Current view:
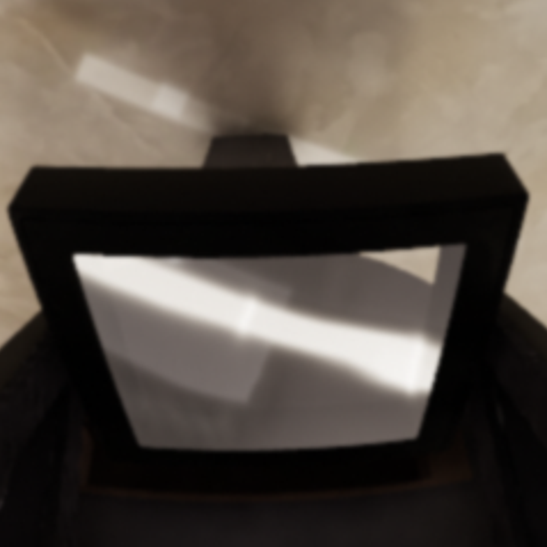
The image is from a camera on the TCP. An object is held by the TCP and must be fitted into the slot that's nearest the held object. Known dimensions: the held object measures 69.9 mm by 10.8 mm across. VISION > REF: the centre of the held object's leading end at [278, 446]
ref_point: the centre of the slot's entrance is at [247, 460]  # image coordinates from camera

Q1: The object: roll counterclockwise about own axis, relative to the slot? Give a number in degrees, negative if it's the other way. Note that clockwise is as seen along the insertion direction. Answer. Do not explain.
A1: 0

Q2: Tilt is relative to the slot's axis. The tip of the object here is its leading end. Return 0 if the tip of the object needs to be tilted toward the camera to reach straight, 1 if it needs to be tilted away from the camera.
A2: 1

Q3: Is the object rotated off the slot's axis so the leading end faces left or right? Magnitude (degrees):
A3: 1° left

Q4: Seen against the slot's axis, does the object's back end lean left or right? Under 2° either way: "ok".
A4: ok

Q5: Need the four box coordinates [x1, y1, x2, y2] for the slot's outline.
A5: [69, 415, 432, 482]

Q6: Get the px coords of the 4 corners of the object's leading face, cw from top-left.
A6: [116, 421], [438, 411], [449, 451], [109, 461]

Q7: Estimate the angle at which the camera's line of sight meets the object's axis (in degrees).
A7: 29

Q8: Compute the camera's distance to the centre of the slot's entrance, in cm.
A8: 13.4 cm

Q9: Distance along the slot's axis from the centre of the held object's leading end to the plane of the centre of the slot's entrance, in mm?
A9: 3 mm

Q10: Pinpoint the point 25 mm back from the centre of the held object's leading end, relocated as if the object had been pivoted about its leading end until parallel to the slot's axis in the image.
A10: [275, 393]

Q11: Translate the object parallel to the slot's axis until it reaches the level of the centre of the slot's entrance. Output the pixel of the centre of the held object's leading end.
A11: [278, 451]
